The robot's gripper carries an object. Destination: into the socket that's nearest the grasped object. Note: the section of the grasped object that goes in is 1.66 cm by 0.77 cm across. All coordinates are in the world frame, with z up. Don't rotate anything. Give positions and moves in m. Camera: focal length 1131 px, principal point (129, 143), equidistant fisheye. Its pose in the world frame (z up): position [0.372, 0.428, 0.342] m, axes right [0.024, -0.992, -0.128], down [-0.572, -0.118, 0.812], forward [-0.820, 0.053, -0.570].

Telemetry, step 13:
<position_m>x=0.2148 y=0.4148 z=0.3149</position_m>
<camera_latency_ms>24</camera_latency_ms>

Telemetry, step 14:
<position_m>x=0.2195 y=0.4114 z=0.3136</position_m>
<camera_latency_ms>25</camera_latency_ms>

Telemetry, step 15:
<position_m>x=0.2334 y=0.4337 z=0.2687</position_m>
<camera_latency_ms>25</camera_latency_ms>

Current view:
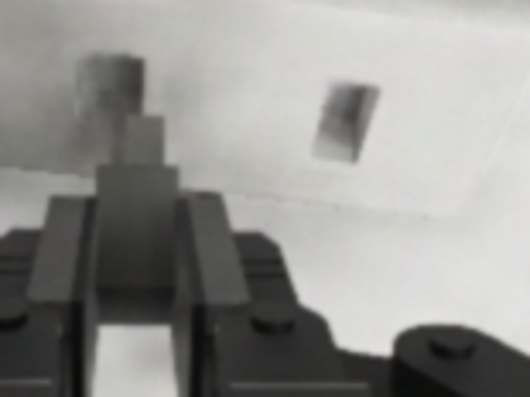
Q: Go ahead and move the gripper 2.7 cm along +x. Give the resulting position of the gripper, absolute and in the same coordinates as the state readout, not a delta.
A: x=0.2604 y=0.4337 z=0.2687
